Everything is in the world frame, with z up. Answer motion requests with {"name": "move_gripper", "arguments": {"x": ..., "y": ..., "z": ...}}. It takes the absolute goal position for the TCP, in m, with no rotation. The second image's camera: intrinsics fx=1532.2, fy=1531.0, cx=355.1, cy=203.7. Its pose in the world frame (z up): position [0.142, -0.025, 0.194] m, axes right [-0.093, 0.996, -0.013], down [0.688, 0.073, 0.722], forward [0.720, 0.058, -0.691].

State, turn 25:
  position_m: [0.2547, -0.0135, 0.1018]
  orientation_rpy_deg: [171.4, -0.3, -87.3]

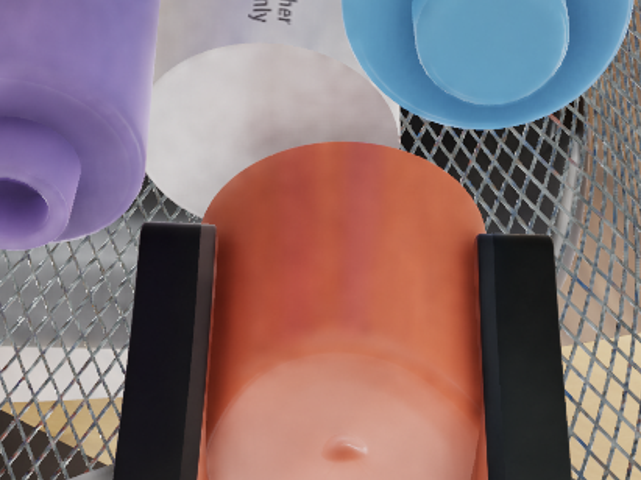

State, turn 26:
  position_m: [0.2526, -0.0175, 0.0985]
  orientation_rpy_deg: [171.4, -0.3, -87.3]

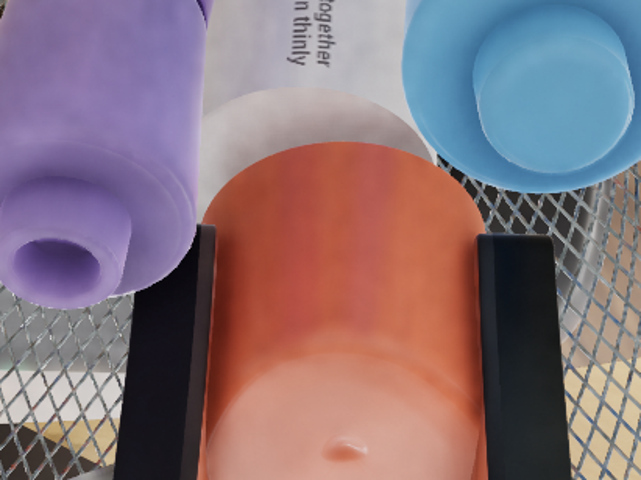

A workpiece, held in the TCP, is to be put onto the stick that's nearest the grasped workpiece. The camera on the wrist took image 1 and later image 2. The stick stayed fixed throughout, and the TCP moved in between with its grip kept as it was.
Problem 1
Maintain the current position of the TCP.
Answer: {"name": "move_gripper", "arguments": {"x": 0.2526, "y": -0.0175, "z": 0.0985}}
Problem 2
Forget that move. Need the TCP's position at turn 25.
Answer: [0.2547, -0.0135, 0.1018]
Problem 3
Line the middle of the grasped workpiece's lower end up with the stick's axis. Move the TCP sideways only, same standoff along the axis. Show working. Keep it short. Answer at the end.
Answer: Now at [0.2526, -0.0175, 0.0985]
Move by [-0.0023, -0.0041, 0.0000]
x: 0.2526 - 0.0023 = 0.2503
y: -0.0175 - 0.0041 = -0.0216
z: 0.0985 + 0.0000 = 0.0985
=> {"name": "move_gripper", "arguments": {"x": 0.2503, "y": -0.0216, "z": 0.0985}}
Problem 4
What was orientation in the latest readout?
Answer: [171.4, -0.3, -87.3]
